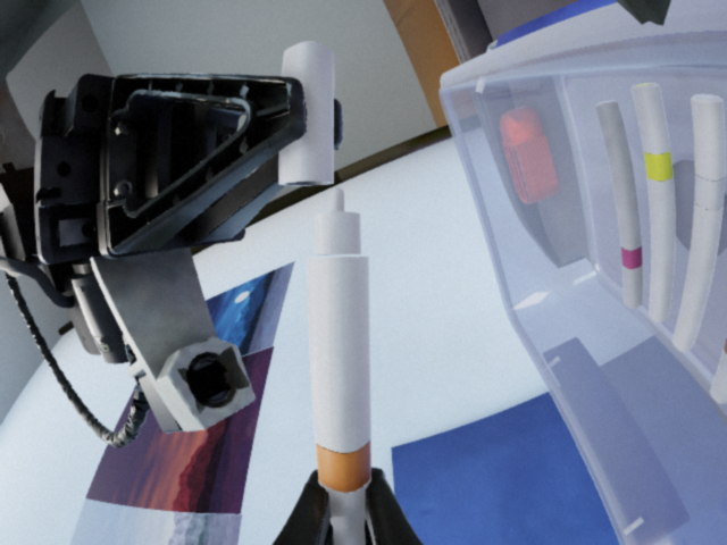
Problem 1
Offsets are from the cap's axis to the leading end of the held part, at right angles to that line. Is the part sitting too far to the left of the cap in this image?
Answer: No
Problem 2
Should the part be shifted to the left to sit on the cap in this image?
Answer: Yes
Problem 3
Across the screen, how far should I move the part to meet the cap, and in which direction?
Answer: 7.4 mm to the left
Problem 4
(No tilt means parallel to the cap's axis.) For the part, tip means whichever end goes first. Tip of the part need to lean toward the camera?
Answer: Yes
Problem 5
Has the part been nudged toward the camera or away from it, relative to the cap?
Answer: Toward it
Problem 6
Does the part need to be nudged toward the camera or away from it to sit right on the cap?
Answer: Away from it
